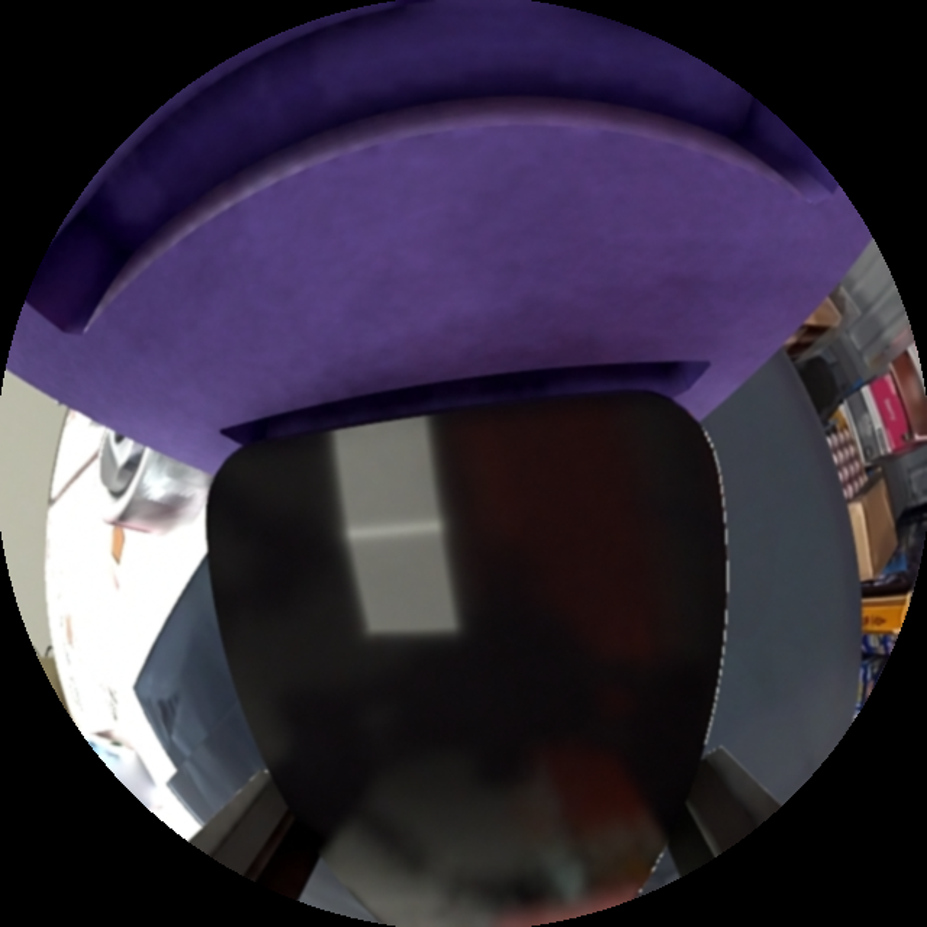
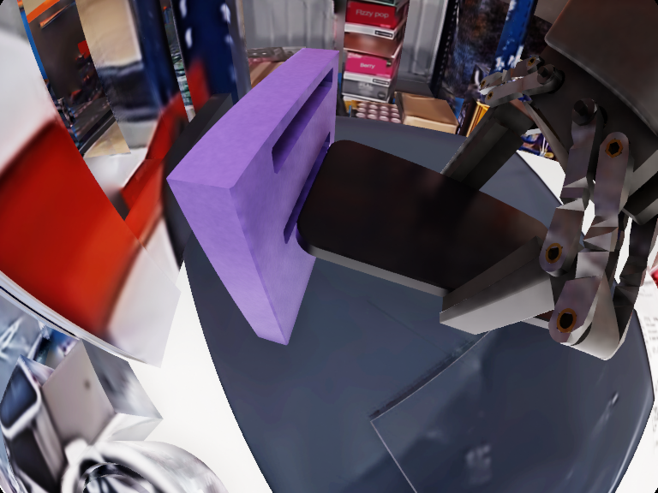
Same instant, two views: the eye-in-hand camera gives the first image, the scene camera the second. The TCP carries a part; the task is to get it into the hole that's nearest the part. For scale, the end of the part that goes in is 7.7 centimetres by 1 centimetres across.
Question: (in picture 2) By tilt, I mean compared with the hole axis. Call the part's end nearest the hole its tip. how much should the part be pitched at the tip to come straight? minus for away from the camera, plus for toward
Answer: -6°

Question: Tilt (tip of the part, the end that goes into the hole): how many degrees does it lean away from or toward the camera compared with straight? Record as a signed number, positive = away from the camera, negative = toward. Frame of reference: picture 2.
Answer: -6°

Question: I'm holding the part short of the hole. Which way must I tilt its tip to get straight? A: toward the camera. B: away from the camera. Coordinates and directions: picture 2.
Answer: B

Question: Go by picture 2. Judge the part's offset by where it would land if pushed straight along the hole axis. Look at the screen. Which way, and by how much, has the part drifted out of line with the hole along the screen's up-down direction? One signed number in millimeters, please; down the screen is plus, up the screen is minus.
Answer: +1.0 mm

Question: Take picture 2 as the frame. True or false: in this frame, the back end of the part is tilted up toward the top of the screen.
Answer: False

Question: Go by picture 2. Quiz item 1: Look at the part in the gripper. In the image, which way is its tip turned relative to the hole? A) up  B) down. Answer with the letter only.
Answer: A

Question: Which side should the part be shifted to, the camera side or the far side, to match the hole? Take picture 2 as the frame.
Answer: The far side, 3.1 mm.

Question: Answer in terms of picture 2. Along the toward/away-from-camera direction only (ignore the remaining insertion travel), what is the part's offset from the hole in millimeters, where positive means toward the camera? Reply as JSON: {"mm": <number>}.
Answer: {"mm": 3.1}
